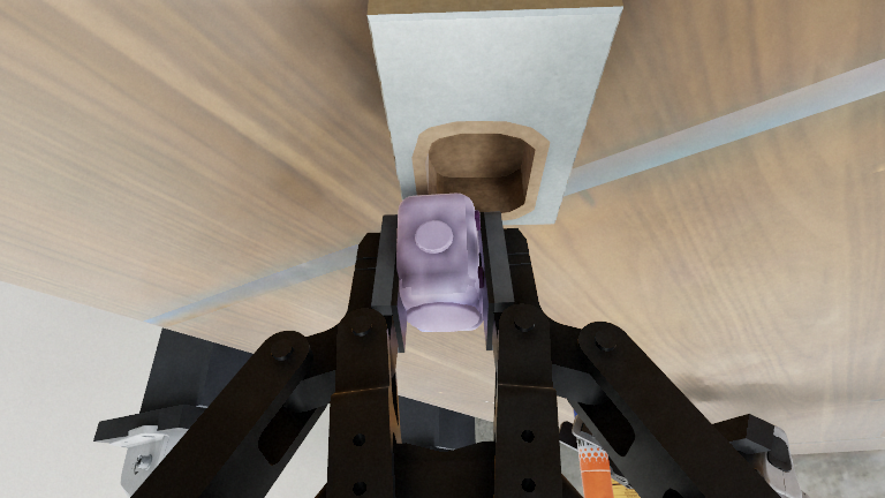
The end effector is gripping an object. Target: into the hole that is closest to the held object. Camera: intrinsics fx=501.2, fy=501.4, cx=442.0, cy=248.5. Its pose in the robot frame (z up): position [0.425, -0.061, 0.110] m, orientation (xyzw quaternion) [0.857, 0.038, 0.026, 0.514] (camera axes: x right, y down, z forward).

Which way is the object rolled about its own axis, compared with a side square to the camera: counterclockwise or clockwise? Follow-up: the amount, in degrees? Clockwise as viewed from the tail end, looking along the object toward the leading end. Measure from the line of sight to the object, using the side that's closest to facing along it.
counterclockwise, 7.4°

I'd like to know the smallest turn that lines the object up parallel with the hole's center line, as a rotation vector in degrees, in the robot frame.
[2, 0, 0]

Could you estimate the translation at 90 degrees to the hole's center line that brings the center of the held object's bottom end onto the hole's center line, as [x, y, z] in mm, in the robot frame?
[9.4, 16.7, 0.0]

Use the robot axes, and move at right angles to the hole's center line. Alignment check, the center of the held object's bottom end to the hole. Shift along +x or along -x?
+x

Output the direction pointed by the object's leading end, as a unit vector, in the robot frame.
[0.00, -0.03, -1.00]

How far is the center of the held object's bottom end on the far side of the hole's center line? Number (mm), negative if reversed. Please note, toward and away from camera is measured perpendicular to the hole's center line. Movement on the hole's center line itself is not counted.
15.3

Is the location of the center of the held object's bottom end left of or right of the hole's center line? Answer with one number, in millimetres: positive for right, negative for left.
-11.6

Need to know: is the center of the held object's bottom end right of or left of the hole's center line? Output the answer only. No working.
left

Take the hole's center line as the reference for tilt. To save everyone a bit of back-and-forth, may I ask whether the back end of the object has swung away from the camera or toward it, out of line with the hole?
Toward

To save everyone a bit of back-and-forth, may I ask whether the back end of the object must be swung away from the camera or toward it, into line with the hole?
Away

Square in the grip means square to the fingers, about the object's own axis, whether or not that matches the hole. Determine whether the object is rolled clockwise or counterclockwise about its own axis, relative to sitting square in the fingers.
counterclockwise
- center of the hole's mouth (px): (478, 178)
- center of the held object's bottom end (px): (441, 218)
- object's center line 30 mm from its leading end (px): (442, 306)
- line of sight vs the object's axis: 56.8°
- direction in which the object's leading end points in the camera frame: [-0.01, -0.87, 0.50]
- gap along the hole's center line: 4.0 mm
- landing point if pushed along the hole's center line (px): (441, 207)
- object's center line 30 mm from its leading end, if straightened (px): (441, 307)
